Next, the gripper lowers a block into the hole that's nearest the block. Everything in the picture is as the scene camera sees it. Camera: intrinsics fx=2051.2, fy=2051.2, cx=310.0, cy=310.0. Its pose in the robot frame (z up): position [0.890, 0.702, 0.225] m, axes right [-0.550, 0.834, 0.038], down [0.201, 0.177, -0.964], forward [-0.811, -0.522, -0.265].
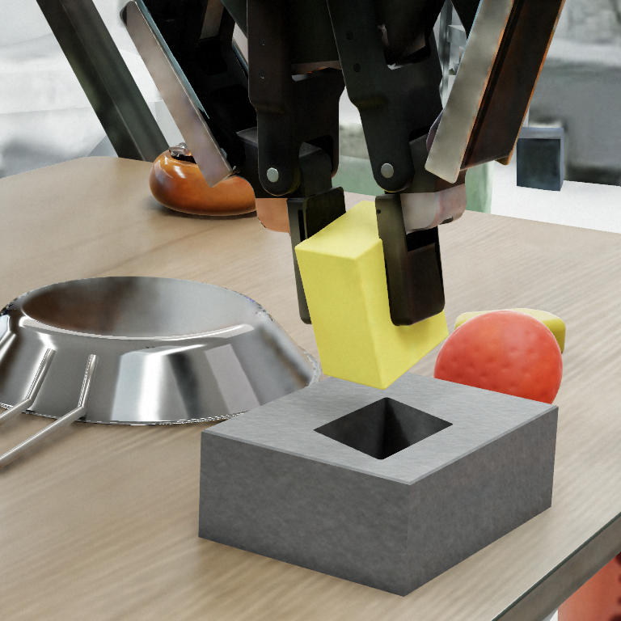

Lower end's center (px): x=386, y=355
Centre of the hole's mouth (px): x=383, y=427
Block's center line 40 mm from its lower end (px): x=359, y=228
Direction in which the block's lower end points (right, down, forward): [0.21, 0.92, 0.32]
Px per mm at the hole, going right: 3.4
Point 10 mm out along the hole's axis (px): x=385, y=394
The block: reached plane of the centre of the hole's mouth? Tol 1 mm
No
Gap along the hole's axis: 20 mm
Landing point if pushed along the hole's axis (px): x=383, y=421
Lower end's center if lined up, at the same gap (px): x=387, y=361
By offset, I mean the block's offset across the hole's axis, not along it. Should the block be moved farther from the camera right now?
No
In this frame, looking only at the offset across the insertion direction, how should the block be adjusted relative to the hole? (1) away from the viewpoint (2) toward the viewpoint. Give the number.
2
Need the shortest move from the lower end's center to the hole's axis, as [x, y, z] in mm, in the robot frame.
[4.8, 3.0, 0.0]
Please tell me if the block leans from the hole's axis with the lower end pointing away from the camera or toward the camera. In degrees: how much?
Away, 5°
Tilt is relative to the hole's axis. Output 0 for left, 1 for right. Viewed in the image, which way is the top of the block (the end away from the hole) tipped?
0
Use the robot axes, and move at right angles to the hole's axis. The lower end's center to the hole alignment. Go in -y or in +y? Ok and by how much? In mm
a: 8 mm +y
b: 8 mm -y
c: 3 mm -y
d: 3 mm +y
d
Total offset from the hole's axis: 6 mm
